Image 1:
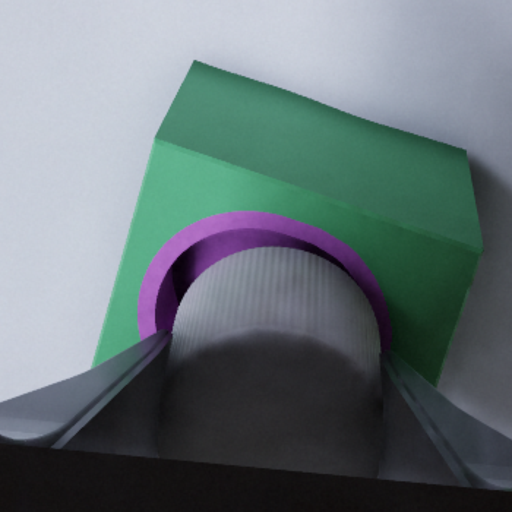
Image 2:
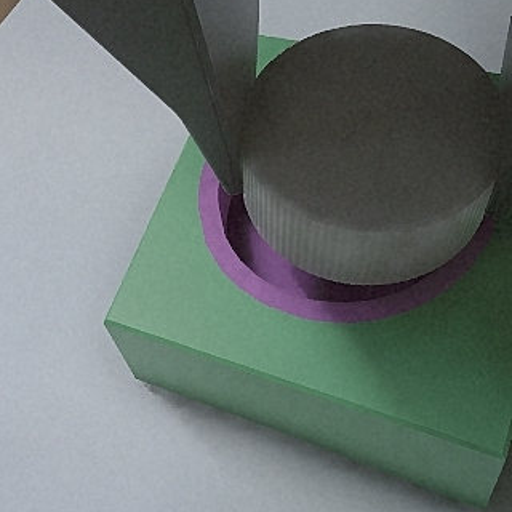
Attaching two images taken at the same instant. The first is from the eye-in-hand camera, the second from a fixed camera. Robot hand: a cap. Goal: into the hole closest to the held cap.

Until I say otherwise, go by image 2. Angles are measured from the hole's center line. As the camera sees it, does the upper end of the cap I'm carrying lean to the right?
Yes

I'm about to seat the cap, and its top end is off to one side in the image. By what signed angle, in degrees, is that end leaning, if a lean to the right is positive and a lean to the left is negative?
5°

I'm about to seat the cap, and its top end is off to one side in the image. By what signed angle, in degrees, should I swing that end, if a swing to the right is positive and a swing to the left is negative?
-5°

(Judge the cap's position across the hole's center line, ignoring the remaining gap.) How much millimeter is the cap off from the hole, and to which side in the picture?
3.6 mm to the right
